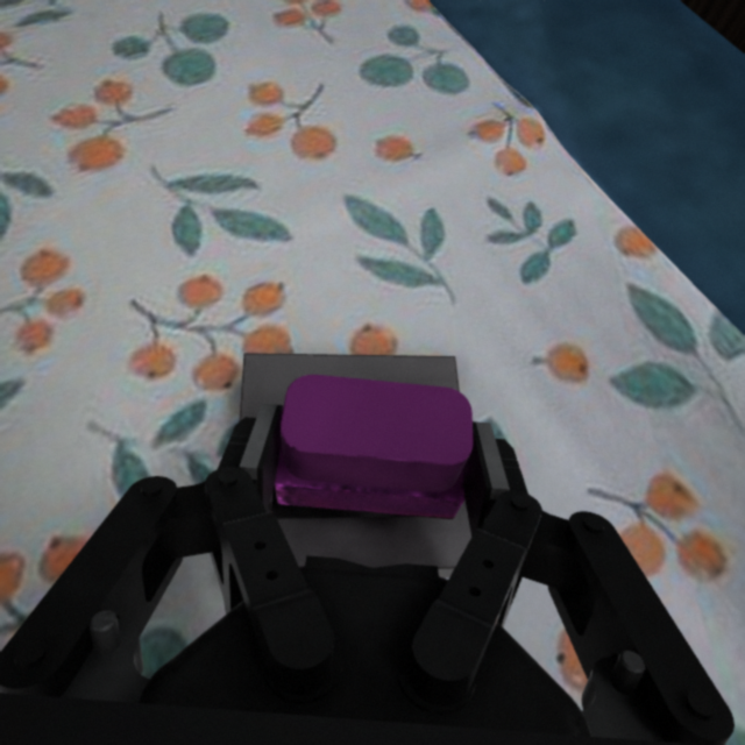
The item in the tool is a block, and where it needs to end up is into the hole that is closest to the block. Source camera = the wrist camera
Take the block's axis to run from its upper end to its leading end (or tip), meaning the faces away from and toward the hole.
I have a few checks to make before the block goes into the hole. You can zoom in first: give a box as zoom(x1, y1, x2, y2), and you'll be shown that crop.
zoom(150, 280, 530, 660)
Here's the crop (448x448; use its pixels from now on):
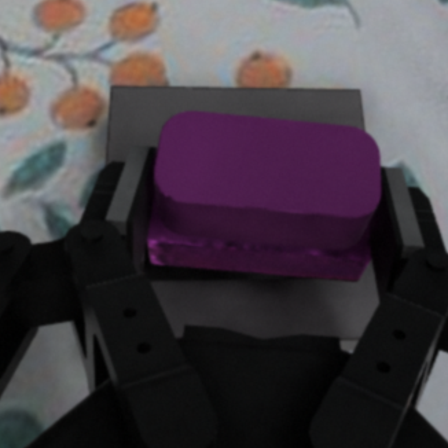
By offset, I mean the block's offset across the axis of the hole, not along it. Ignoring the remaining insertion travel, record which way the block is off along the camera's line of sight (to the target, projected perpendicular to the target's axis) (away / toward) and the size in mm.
Toward, 1.9 mm
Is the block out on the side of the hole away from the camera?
No
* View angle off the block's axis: 24°
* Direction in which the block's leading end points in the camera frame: [-0.08, 0.54, 0.84]
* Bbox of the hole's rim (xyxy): [141, 179, 345, 281]
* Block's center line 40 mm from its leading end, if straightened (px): (273, 178)
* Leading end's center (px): (258, 224)
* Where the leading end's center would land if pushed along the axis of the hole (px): (254, 236)
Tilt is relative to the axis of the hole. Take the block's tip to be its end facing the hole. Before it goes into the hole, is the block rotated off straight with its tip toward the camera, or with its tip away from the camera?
It's rotated with its tip toward the camera.
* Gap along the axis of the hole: 13.9 mm
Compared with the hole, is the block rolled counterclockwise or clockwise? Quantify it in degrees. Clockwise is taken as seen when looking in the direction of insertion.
Clockwise, 7°
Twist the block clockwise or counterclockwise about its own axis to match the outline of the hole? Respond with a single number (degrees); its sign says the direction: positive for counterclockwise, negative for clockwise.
7
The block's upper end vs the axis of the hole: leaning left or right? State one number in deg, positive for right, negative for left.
-3
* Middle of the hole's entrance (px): (243, 227)
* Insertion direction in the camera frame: [-0.10, 0.45, 0.89]
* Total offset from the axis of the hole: 4.7 mm
